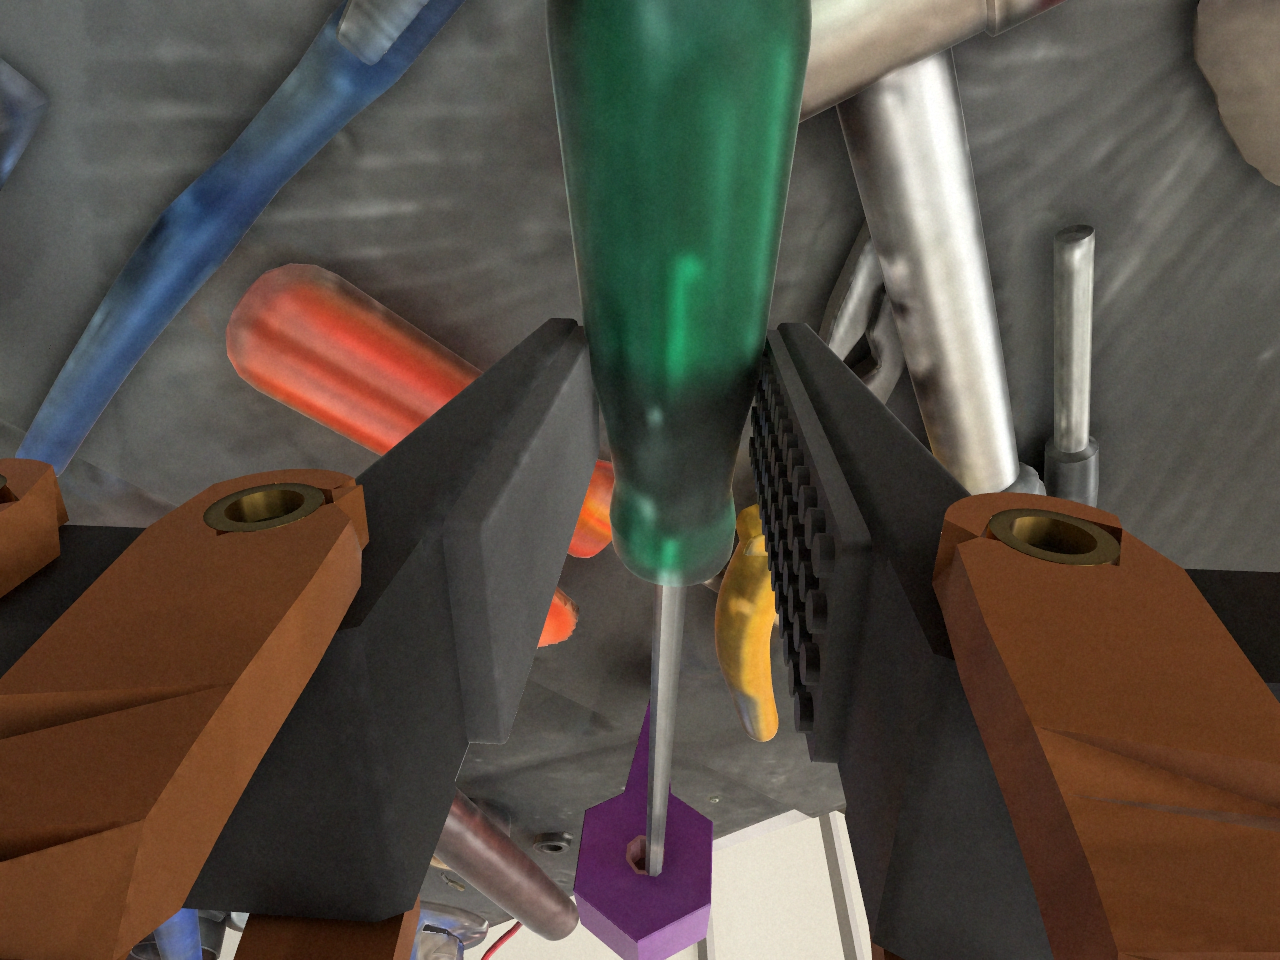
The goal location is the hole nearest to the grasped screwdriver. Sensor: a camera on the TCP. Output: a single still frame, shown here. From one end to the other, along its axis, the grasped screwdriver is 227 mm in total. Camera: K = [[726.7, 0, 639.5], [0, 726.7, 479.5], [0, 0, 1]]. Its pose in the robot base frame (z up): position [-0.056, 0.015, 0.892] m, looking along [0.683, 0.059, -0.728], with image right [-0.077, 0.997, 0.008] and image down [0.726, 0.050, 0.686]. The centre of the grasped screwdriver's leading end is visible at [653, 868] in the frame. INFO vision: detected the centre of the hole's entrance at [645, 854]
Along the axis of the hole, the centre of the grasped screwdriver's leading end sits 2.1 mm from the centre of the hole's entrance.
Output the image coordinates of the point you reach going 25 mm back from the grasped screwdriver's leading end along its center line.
[654, 830]
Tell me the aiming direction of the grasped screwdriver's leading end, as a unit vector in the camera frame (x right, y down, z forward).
[0.01, 0.77, 0.64]
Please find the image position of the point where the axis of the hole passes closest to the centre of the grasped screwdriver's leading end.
[645, 851]
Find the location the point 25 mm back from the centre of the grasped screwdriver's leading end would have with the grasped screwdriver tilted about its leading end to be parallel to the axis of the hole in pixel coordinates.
[653, 835]
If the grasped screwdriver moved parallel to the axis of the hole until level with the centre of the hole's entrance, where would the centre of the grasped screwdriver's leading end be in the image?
[653, 871]
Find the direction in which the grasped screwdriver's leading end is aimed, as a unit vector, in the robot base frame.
[0.99, 0.08, 0.06]
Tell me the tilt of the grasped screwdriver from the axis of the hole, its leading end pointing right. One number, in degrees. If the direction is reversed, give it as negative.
-1
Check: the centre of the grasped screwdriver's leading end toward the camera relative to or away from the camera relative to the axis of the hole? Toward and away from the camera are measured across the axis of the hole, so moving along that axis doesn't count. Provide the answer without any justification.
toward
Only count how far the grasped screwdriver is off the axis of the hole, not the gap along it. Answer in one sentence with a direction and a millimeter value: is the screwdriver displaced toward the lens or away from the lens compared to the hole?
It is displaced 4.8 mm toward the lens.
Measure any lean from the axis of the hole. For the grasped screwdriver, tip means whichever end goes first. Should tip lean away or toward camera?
away
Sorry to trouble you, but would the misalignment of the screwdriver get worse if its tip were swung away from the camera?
No
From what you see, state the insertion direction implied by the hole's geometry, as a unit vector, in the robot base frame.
[1.00, 0.09, 0.00]
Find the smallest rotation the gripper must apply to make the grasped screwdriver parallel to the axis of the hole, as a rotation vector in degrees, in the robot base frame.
[0, 3, 1]
